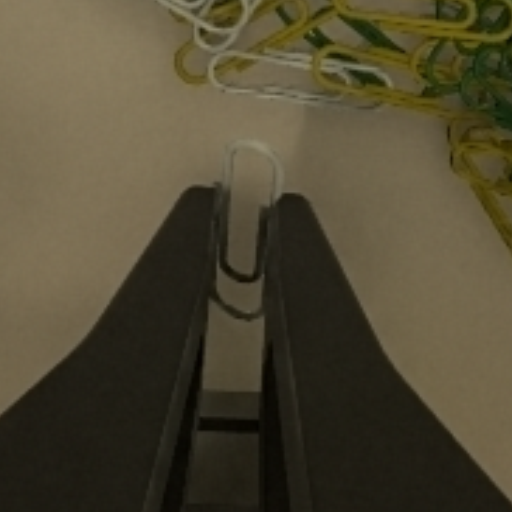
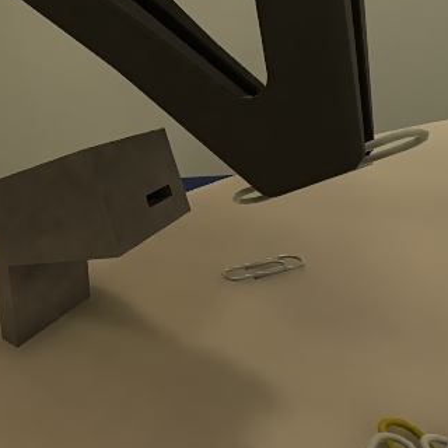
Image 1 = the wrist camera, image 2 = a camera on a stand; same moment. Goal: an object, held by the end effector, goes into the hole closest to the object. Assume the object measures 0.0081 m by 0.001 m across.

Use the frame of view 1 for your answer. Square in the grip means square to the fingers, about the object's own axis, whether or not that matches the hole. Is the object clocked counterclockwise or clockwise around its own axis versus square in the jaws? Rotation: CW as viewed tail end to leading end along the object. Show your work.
Across its leading end, its midline runs from [214, 308] to [258, 325]
Square in the fingers, that would run from [212, 315] to [260, 318]
So it's rolled about 22° clockwise
Final answer: clockwise
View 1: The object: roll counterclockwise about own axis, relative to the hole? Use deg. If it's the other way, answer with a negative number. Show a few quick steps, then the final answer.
Across its leading end, its midline runs from [214, 308] to [258, 325]
Matched to the hole, that would run from [212, 316] to [260, 317]
So it's rolled about 25° clockwise
Final answer: -25
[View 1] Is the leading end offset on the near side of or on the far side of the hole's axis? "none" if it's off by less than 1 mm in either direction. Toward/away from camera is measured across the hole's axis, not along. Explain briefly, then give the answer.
View 1: leading end at [236, 316], hole at [222, 424]
View 2: leading end at [235, 202], hole at [159, 195]
Let g be the gap along the axis, d the offset away from view 1's camera, and s the offset to the right in view 1
s ≈ 0.7 mm
In view 1 it looks 13.4 mm out along the axis: 0.67 g + 0.74 d = 13.4
In view 2 it looks 3.7 mm across the axis (down is positive): 0.99 d + 0.1 s = 3.7
Solving: g = 16.0 mm, d = 3.7 mm
Final answer: far side
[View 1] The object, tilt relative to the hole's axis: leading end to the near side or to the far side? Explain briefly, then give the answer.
If it were straight, the object would be seen about 49° from end-on
It's seen about 39° from end-on
Its tail end leans 49 - 39 = 10° to the near side, so its leading end points to the far side
Final answer: far side
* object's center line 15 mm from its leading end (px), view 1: [242, 233]
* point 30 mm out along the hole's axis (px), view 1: [235, 243]
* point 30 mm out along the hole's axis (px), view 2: [314, 164]
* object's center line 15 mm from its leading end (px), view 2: [320, 171]
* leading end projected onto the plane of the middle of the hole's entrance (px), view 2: [162, 213]
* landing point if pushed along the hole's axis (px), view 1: [229, 405]
